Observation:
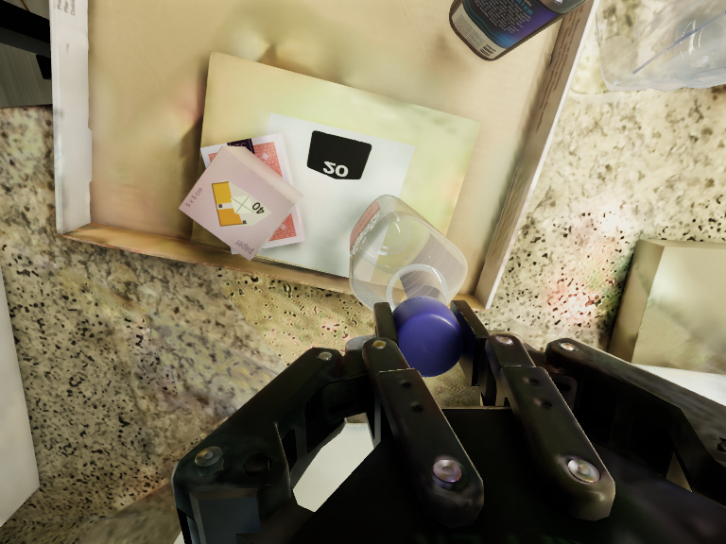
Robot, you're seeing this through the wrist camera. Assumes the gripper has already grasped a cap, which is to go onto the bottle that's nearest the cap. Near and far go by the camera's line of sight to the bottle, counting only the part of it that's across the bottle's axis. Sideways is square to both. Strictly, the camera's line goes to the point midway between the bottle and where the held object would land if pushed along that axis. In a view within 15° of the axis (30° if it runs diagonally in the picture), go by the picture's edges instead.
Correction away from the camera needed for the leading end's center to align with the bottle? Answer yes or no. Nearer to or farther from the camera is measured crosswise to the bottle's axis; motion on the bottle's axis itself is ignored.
No
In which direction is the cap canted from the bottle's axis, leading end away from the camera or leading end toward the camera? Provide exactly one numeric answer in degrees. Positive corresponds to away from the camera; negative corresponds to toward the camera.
2
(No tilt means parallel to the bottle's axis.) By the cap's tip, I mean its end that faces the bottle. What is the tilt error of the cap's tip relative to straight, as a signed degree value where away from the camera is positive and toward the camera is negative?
+2°
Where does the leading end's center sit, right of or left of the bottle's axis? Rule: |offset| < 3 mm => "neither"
Left
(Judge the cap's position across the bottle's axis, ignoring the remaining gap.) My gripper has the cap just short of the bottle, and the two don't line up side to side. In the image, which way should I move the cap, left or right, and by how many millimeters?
Right, 4.5 mm
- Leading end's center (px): (420, 325)
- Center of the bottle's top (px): (423, 307)
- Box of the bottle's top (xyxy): [399, 285, 446, 329]
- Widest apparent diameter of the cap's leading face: 64 px
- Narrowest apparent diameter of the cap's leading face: 58 px
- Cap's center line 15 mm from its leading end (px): (426, 339)
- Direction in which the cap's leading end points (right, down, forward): [-0.01, -0.27, 0.96]
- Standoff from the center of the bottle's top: 11.2 mm
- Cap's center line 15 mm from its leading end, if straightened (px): (426, 341)
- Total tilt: 2°
